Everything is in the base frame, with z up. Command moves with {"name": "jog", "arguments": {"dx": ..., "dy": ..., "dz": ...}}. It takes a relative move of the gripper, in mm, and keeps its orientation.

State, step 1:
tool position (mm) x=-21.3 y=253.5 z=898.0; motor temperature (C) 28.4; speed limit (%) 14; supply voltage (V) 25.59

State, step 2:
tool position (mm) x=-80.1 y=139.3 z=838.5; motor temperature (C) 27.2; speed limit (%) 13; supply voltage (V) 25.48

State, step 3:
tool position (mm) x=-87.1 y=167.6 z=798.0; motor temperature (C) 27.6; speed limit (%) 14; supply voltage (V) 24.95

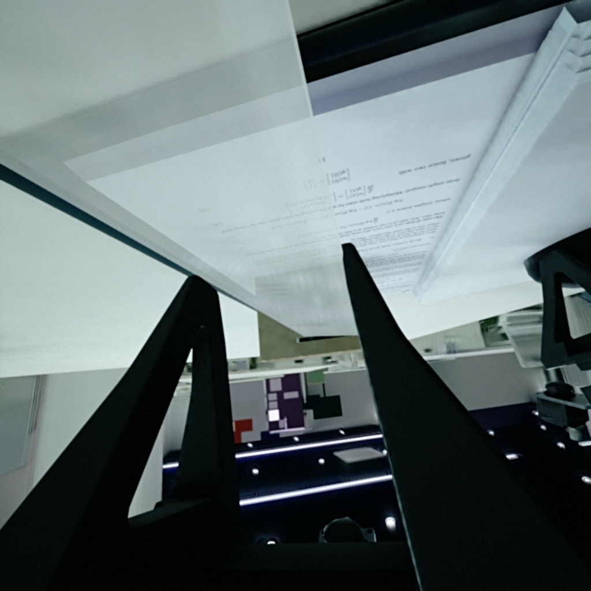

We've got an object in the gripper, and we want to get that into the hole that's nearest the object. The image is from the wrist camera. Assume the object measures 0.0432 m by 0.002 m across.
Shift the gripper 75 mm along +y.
{"name": "jog", "arguments": {"dx": 0.0, "dy": 75.0, "dz": 0.0}}
